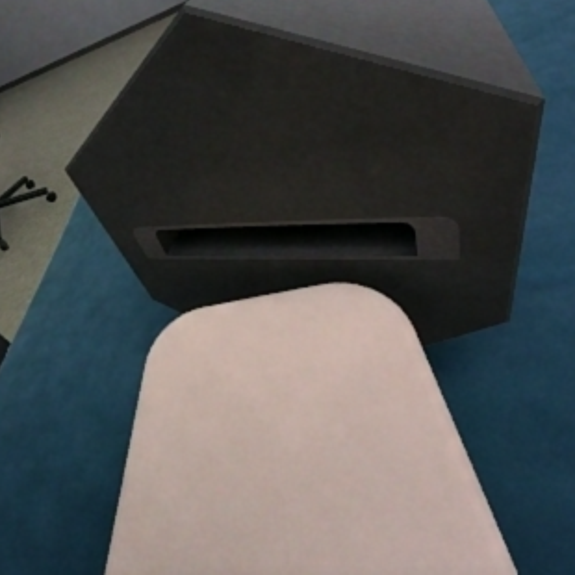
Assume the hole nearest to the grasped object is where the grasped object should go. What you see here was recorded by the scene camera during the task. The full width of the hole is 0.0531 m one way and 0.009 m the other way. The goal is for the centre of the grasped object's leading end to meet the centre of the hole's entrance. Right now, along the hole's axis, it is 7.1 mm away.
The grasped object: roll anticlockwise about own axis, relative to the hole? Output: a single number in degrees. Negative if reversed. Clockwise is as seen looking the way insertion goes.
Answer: 2
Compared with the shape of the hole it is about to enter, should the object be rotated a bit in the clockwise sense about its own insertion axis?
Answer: Yes
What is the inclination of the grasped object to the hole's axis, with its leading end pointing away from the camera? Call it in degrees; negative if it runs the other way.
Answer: 8
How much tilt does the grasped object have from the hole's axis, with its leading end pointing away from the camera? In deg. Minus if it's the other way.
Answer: 8
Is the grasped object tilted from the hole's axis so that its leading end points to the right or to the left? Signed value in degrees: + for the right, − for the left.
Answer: -13
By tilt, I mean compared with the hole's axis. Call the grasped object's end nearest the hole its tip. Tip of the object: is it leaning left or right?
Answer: Left.
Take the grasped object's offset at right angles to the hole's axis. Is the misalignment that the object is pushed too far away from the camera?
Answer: Yes
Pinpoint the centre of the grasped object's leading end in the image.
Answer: (263, 302)
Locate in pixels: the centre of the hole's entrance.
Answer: (267, 241)
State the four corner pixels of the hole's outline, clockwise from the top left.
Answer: (151, 229), (415, 219), (417, 256), (167, 255)
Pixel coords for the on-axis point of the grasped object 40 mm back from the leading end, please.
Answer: (281, 544)
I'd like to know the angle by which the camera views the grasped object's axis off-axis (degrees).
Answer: 51 degrees
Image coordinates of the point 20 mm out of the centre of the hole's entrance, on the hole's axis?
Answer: (245, 326)
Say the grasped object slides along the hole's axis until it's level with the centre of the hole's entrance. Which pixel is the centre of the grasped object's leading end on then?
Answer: (269, 275)
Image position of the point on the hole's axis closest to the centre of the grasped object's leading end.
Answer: (260, 267)
